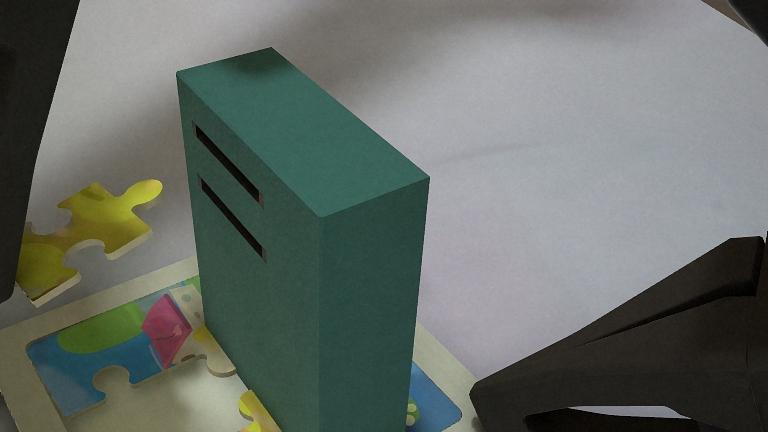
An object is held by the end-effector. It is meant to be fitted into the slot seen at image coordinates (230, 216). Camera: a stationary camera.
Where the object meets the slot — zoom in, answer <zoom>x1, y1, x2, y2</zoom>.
<zoom>0, 10, 420, 430</zoom>
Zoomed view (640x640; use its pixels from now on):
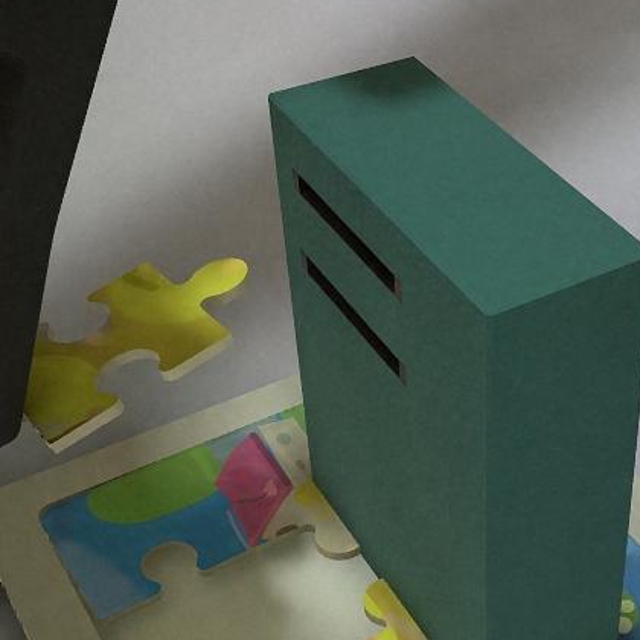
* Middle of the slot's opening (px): (350, 314)
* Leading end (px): (245, 266)
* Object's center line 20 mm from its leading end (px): (134, 333)
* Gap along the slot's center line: 8.6 mm
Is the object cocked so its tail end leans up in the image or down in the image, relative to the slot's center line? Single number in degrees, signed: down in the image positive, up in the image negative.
13
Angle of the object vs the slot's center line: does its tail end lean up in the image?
No
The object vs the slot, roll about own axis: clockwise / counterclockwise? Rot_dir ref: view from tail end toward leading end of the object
Counterclockwise
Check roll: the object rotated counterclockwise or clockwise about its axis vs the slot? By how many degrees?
7 degrees counterclockwise
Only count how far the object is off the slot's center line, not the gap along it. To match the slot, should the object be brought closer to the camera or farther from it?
Closer
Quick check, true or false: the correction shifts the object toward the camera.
True
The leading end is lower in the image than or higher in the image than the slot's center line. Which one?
Higher
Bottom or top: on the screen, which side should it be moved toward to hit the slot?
bottom
